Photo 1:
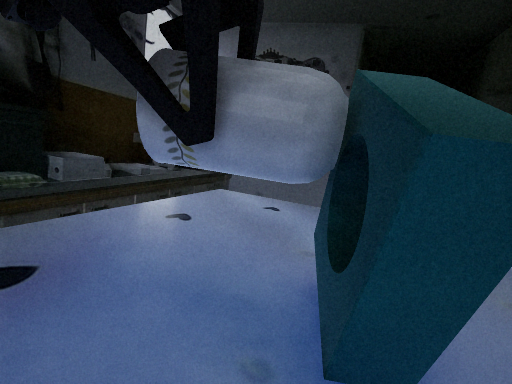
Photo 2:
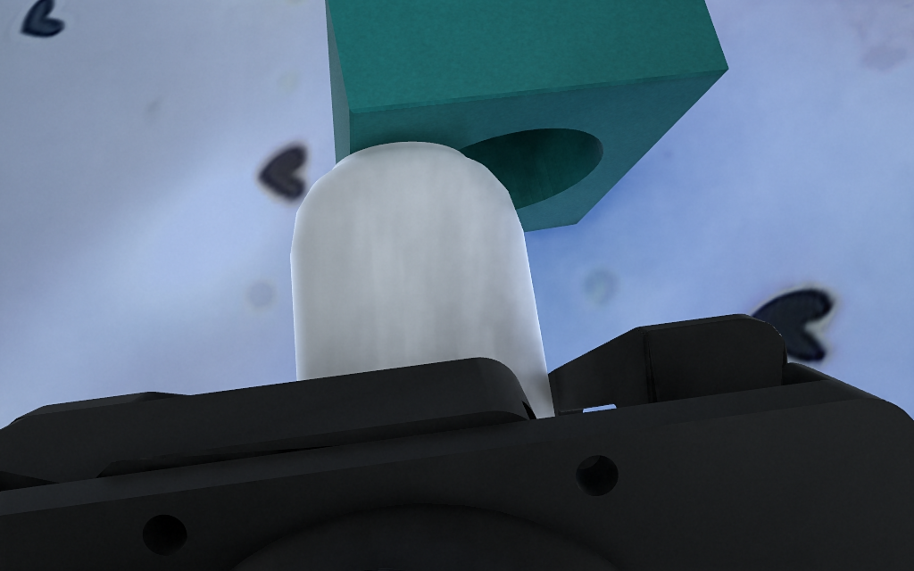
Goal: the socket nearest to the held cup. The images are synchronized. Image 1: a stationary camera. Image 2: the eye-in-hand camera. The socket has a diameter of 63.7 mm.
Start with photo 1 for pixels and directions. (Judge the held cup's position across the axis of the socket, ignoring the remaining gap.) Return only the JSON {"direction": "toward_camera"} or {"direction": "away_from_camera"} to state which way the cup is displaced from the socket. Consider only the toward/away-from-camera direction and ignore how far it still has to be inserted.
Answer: {"direction": "away_from_camera"}

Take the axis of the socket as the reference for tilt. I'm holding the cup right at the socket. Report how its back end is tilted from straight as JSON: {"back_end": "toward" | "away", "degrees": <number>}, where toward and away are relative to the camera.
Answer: {"back_end": "away", "degrees": 5}

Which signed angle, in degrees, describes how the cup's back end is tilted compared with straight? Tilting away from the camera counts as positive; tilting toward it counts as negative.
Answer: +5°

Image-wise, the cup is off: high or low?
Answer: High

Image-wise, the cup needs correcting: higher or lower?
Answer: Lower

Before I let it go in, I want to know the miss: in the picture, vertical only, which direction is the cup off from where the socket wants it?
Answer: Up
